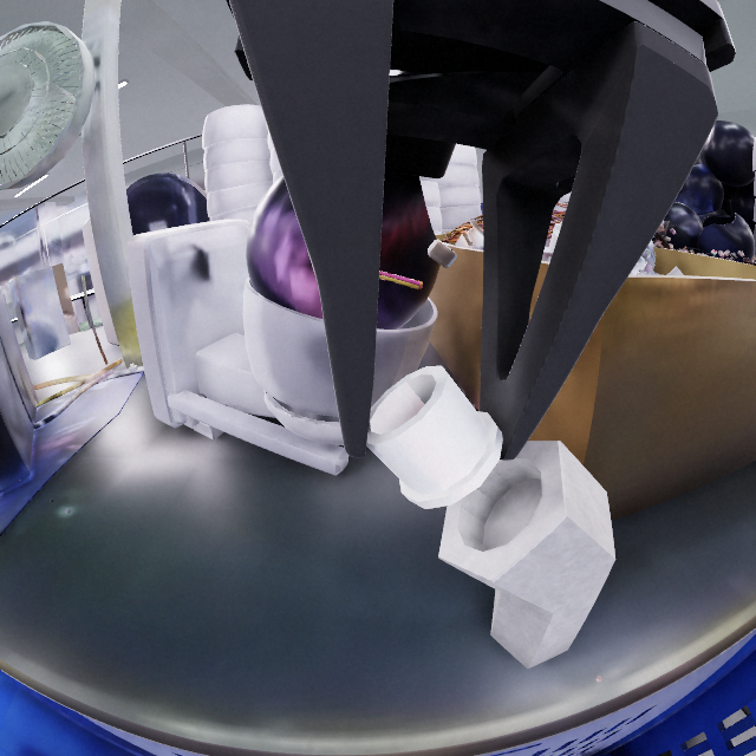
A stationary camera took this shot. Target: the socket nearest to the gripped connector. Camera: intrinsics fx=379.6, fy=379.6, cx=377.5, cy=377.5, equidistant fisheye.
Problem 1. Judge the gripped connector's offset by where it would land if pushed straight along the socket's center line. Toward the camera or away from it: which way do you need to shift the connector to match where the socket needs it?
Away
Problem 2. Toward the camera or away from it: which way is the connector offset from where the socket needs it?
Toward
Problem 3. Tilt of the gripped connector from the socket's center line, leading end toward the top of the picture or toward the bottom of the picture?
down
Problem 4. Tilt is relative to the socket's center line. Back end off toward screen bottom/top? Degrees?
Toward screen top, 9°
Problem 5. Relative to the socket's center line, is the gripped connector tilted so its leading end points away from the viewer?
yes
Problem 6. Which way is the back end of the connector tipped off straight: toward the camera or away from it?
The back end is tipped toward the camera.
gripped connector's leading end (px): (452, 460)
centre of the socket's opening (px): (497, 502)
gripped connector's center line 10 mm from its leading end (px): (424, 428)
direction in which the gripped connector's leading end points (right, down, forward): [0.62, 0.72, 0.31]
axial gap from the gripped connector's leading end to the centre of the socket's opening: 18.3 mm
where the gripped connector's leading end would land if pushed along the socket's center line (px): (504, 501)
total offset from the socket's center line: 2.0 mm
